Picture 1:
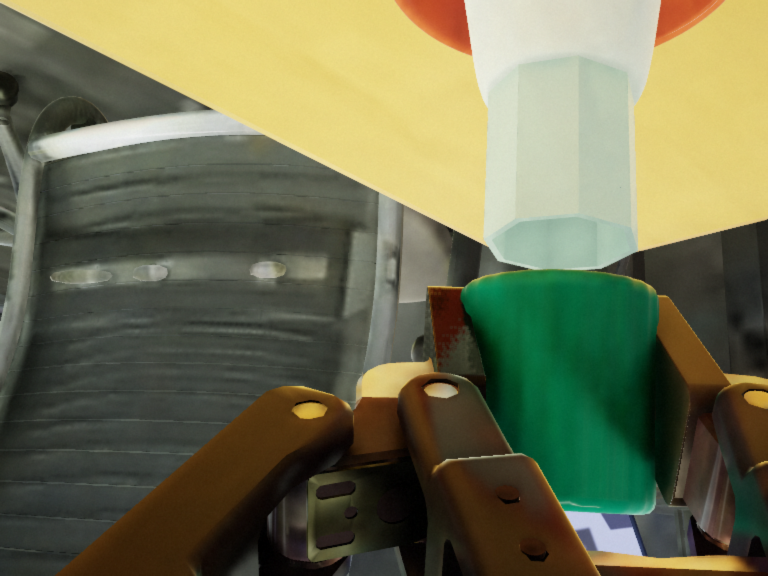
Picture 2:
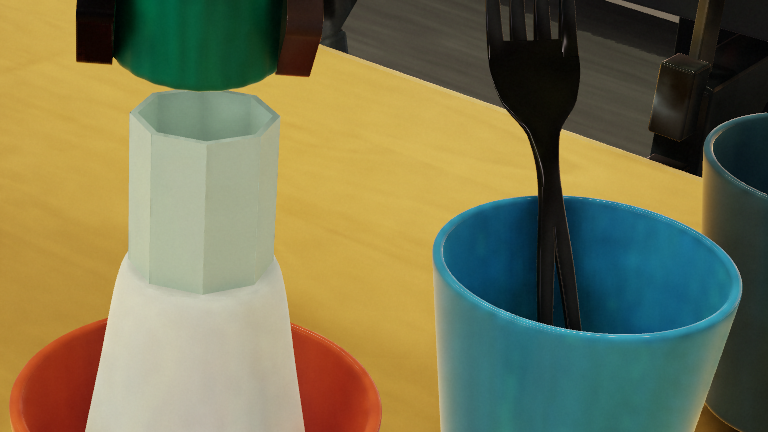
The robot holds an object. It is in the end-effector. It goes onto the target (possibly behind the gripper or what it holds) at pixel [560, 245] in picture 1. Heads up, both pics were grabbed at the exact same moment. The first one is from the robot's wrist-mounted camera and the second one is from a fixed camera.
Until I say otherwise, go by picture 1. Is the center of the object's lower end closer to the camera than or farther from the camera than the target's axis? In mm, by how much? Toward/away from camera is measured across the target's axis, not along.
5.6 mm closer
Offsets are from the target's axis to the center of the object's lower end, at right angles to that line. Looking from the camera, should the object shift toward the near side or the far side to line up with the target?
Far side
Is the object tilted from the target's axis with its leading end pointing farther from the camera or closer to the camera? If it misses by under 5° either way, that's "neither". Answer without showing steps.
closer
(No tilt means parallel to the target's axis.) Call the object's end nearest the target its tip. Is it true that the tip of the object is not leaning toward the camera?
No
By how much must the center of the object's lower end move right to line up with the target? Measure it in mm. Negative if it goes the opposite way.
0.5
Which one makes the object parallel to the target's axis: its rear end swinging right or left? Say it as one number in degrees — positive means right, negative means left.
1
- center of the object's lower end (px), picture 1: (557,289)
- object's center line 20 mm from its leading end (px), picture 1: (555,401)
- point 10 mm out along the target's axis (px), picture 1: (560,295)
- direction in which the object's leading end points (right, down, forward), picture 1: [0.06, -0.98, 0.21]
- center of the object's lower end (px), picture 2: (197,51)
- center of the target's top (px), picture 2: (205,114)
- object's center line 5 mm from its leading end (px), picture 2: (198,28)
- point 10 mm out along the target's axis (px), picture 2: (207,66)
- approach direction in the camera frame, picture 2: [-0.08, 0.90, 0.43]
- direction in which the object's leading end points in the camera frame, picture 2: [-0.10, 0.83, 0.55]
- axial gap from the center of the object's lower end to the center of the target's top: 10.8 mm
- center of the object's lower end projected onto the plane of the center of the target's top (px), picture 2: (196,103)
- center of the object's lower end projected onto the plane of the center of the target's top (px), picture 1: (557,233)
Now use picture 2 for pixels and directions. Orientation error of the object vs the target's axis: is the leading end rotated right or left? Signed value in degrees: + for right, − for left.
-1
